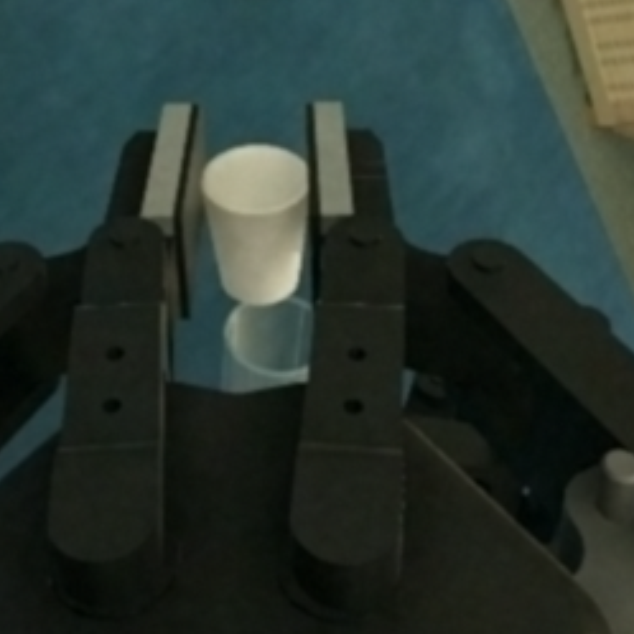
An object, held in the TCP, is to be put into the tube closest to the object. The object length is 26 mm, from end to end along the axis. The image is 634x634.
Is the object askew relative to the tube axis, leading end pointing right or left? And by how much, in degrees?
5 deg right

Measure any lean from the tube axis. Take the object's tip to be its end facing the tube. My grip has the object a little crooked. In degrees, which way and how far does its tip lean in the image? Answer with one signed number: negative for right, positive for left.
-5°

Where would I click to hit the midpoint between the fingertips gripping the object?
(254, 164)

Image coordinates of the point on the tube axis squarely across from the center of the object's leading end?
(279, 311)

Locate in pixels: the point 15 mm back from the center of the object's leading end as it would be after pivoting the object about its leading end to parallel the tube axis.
(264, 225)

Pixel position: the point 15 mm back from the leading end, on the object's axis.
(257, 222)

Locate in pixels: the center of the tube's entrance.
(277, 331)

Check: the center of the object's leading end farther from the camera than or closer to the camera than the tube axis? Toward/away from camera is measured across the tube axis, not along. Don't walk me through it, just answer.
farther

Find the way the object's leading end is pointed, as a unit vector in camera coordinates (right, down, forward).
[0.04, 0.84, 0.54]

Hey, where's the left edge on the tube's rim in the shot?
(230, 326)

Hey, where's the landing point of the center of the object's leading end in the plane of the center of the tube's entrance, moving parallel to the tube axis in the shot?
(258, 299)

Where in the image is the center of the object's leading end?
(259, 279)

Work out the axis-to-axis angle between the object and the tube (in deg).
6
